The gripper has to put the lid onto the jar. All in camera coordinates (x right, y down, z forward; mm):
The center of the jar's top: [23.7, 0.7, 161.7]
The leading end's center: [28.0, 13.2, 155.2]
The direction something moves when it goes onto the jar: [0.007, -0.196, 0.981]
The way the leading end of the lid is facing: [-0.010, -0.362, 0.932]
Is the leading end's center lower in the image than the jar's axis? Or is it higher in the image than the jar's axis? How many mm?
lower, 10.9 mm

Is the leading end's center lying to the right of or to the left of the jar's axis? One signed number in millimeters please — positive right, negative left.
4.3

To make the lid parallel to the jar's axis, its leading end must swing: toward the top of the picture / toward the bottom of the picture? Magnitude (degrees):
down, 10°

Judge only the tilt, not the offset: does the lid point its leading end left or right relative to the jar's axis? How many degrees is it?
left, 1°
